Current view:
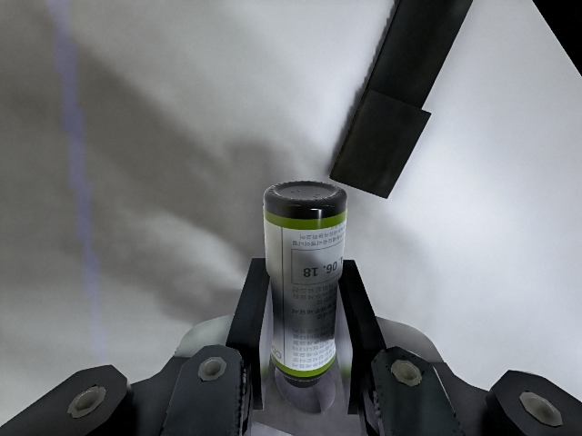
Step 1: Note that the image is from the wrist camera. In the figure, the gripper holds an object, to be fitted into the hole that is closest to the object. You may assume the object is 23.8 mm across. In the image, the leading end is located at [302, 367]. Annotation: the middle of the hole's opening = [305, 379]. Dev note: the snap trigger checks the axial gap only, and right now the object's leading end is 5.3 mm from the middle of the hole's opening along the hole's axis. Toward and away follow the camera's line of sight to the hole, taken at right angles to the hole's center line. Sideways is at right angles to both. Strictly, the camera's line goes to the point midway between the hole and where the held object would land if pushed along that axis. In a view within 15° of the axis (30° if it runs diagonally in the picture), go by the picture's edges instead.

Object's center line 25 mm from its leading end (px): [303, 315]
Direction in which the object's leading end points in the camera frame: [0.00, 0.93, 0.38]
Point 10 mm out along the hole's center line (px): [314, 361]
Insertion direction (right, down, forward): [-0.32, 0.87, 0.37]
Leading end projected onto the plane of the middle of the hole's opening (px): [297, 376]
